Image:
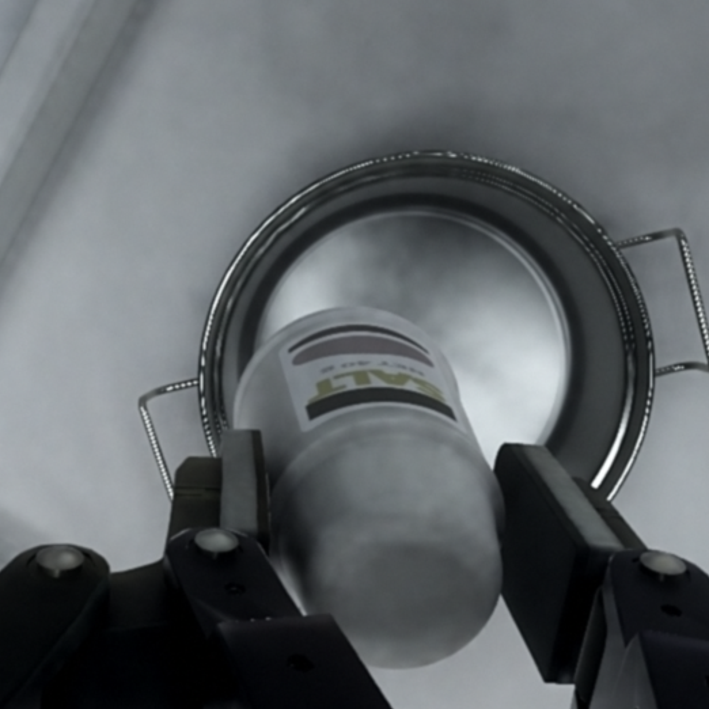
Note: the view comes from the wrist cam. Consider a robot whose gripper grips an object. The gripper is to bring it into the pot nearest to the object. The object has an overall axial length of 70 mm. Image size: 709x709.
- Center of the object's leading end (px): x=345, y=414
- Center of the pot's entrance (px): x=421, y=383
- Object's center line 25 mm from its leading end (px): x=362, y=465
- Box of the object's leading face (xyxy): [233, 305, 457, 514]
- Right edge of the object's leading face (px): x=457, y=412
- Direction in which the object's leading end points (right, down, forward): [0.00, -0.39, 0.92]
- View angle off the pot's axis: 8°

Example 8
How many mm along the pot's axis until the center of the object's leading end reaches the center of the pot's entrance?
Unclear when looking along the axis: roughly 4 to 28 mm. A look from the side would help.
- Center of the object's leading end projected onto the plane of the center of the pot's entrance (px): x=342, y=402
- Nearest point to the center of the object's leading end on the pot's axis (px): x=431, y=393
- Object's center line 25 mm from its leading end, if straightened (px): x=348, y=434

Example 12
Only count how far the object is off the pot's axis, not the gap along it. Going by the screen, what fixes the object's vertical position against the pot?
Bring it higher

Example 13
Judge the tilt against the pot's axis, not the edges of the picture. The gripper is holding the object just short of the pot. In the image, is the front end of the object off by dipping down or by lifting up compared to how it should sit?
up

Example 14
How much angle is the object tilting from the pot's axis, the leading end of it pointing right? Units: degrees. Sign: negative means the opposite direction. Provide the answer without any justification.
-6

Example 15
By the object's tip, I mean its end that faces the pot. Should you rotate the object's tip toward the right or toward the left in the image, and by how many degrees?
Toward the right, 6°
